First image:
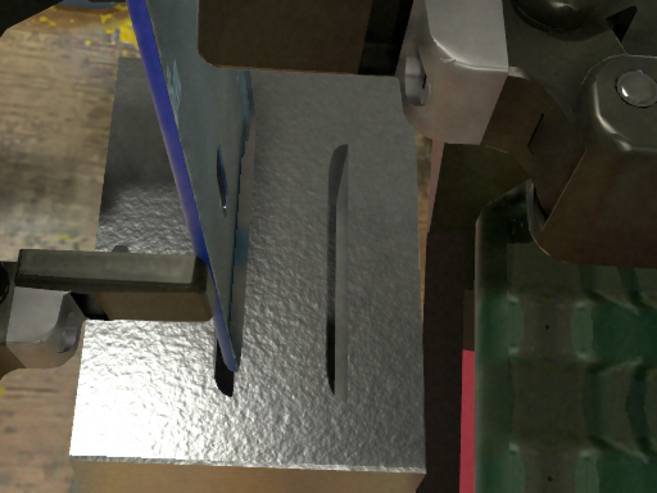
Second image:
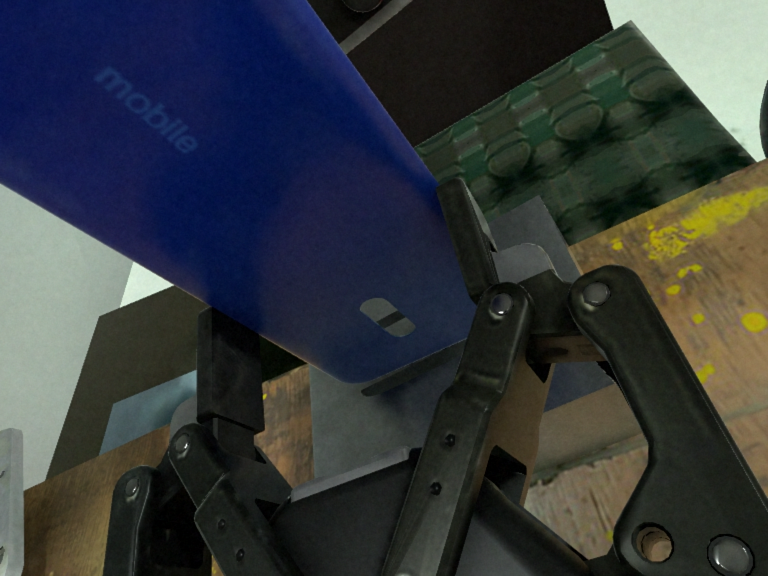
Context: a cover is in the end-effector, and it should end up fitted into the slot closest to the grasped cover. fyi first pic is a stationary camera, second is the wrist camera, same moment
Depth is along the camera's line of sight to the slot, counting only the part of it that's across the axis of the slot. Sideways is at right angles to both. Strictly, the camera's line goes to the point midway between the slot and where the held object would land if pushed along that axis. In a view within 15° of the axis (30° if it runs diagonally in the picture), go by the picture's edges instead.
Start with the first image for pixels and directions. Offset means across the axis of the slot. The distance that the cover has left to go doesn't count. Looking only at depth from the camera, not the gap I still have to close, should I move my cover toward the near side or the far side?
Toward the near side.

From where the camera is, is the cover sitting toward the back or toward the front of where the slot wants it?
back

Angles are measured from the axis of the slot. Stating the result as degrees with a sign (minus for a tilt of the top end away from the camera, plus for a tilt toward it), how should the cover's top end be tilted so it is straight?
-2°

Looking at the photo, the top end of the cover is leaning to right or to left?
left

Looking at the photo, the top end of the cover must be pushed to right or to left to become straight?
right

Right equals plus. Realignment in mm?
-2.9 mm

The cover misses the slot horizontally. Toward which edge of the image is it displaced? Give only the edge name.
right
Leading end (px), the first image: (240, 244)
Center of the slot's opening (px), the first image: (229, 259)
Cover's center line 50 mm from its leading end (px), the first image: (224, 152)
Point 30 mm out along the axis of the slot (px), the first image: (231, 206)
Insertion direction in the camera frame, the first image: [-0.09, 0.46, 0.88]
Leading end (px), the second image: (432, 350)
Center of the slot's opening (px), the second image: (445, 356)
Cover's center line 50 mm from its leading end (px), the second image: (365, 293)
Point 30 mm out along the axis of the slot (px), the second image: (404, 319)
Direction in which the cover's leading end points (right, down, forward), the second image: [0.50, 0.45, 0.74]
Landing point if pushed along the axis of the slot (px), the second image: (436, 353)
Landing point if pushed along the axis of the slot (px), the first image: (240, 248)

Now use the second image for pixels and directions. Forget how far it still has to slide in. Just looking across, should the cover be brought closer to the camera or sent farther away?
closer

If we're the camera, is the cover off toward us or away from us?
away from us

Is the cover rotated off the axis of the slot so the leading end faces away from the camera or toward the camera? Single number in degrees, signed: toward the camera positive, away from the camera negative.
-6

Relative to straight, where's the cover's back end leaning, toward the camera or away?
It's leaning toward the camera.
